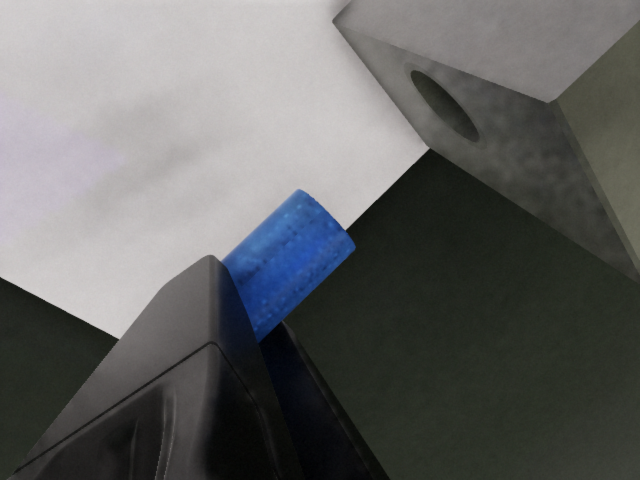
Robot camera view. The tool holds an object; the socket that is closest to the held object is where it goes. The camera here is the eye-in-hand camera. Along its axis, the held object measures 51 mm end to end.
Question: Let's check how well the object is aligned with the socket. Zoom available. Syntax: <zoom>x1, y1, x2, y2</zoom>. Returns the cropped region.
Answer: <zoom>160, 0, 550, 390</zoom>
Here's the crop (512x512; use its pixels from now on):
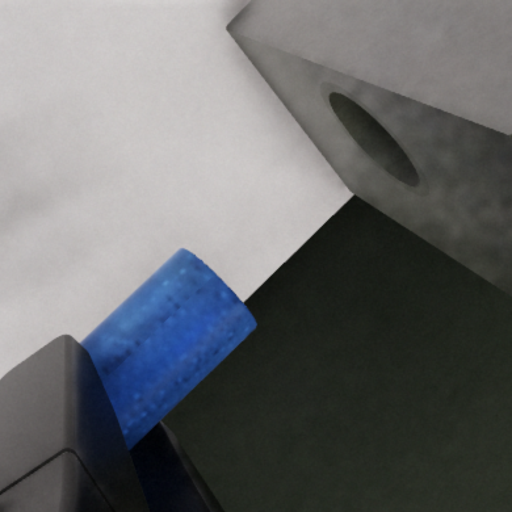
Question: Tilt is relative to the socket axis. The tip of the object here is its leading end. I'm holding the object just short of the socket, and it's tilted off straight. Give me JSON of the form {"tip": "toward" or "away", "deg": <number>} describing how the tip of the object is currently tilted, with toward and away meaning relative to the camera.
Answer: {"tip": "away", "deg": 11}
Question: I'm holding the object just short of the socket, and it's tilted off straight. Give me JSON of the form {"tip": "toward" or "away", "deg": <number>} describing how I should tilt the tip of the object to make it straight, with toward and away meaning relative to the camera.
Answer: {"tip": "toward", "deg": 11}
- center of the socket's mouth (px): [373, 140]
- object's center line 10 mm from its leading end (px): [167, 336]
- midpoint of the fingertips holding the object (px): [77, 399]
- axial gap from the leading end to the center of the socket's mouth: 27.1 mm
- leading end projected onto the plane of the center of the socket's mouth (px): [372, 139]
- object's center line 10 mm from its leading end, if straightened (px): [168, 335]
